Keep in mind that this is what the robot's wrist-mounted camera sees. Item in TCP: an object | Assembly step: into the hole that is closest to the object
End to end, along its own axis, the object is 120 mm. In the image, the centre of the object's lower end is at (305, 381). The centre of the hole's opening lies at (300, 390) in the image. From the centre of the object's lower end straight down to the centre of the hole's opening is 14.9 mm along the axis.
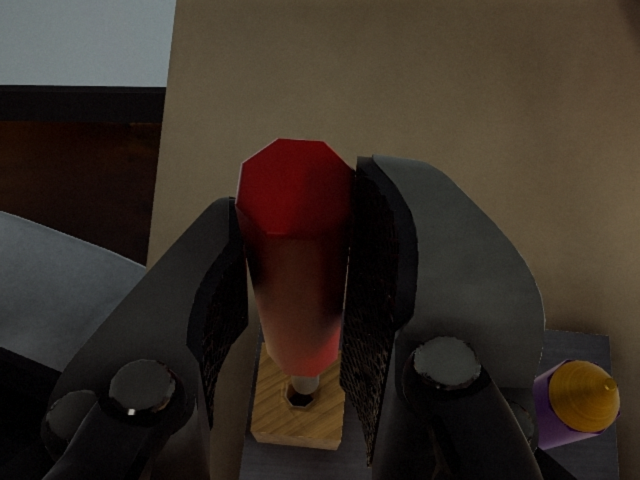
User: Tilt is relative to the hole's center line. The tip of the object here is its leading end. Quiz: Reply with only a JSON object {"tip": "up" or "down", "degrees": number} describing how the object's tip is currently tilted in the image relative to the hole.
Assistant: {"tip": "down", "degrees": 4}

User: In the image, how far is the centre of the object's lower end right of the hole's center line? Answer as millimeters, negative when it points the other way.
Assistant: 1.8

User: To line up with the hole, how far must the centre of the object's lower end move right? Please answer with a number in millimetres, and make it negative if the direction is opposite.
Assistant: -1.8

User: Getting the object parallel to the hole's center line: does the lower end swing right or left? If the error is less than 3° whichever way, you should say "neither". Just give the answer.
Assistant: neither

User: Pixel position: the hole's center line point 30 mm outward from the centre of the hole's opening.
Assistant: (299, 372)

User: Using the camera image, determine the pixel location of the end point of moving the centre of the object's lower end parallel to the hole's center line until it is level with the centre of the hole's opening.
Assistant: (305, 389)

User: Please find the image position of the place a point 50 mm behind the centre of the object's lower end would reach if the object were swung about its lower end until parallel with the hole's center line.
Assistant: (304, 343)
